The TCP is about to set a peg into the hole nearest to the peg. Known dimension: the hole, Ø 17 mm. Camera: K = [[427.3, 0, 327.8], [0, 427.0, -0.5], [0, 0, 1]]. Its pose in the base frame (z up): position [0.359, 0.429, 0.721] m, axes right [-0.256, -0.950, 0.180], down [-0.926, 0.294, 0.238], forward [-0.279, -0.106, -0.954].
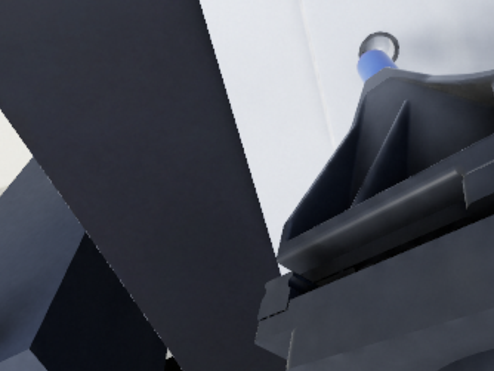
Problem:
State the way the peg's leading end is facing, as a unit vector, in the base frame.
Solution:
[-0.01, -0.01, -1.00]
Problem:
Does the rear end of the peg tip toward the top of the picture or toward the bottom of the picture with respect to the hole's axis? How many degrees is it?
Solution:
Up, 0.5 deg
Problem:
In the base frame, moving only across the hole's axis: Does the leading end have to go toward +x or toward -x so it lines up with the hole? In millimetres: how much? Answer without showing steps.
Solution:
-x, 6.8 mm
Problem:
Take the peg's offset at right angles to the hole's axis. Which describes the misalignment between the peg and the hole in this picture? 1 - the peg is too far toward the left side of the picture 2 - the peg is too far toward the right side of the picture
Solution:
1
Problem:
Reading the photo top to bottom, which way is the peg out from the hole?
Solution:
Toward the top
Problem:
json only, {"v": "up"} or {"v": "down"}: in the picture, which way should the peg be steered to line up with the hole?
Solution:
{"v": "down"}
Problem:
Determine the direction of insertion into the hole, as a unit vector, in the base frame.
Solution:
[0.00, 0.00, -1.00]
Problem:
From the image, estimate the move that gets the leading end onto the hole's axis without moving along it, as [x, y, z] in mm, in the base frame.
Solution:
[-6.8, -9.3, 0.0]
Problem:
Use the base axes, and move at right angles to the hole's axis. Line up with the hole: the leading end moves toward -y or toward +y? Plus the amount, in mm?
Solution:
-y, 9.3 mm
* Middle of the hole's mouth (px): (379, 51)
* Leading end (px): (373, 65)
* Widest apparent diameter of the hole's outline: 33 px
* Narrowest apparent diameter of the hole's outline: 30 px
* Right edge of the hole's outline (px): (394, 50)
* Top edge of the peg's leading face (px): (374, 49)
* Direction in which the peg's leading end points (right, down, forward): [-0.17, -0.23, 0.96]
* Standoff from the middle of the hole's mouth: 26.9 mm
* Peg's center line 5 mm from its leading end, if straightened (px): (377, 70)
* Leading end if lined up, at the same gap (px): (396, 72)
